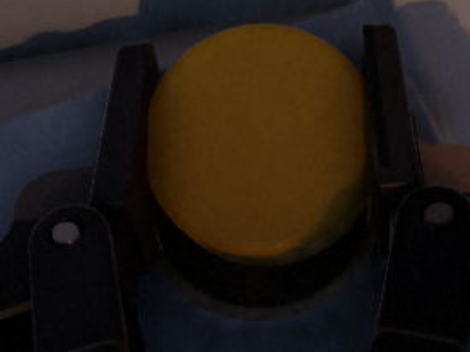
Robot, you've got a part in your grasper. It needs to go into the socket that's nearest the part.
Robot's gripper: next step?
Swing the part's tail end 4° right and 5° to the far side, pivoting on its leading end. Move the part 1.5 mm left and 5.9 mm to the near side. Then slide it straight in.
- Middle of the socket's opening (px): (260, 192)
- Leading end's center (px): (266, 154)
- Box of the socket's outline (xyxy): [150, 91, 371, 307]
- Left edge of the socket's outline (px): (149, 199)
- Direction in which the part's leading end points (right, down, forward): [0.08, 0.39, 0.92]
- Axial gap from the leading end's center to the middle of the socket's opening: 5.0 mm
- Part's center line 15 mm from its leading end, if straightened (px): (265, 125)
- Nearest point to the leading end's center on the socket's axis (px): (260, 184)
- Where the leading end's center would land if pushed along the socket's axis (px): (266, 163)
